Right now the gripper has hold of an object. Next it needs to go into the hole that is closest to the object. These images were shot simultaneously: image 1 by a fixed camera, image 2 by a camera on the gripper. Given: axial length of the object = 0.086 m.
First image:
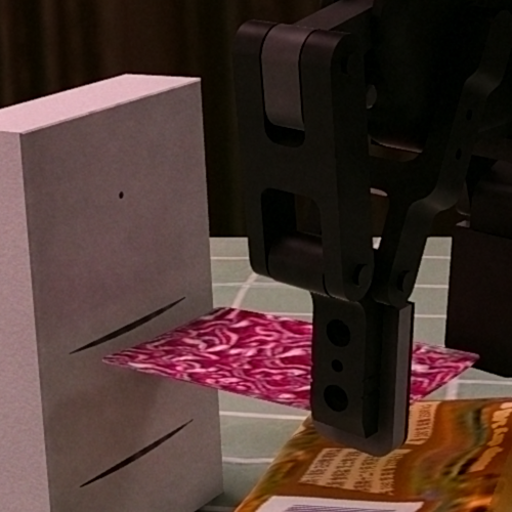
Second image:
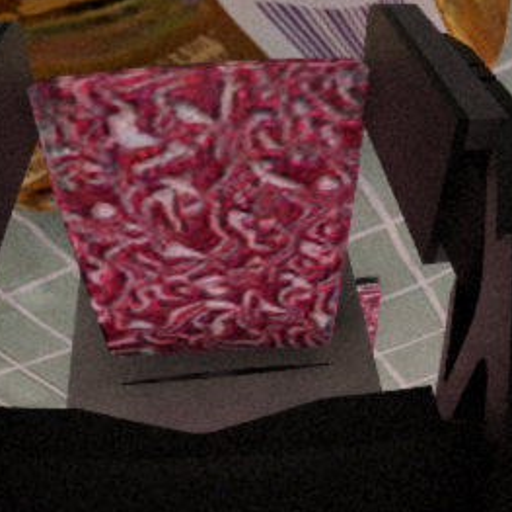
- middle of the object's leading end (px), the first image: (160, 333)
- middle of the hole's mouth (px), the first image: (130, 327)
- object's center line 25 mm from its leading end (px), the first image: (230, 348)
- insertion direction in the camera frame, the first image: [-0.73, -0.06, 0.68]
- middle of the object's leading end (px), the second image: (221, 352)
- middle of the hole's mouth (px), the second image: (224, 373)
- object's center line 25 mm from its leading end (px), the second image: (215, 297)
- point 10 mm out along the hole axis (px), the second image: (220, 355)
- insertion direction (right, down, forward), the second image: [0.08, 0.76, 0.65]
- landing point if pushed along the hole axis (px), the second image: (225, 373)
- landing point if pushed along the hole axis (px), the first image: (129, 327)
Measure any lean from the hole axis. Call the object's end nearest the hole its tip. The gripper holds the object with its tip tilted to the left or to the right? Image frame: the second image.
The tip is tilted to the left.
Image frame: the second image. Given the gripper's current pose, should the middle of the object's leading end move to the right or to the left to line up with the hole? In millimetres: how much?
0.2 mm left
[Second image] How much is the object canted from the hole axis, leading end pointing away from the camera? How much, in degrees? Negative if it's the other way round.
1
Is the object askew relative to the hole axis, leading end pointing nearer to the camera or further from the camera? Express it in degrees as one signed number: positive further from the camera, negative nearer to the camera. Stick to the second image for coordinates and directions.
1
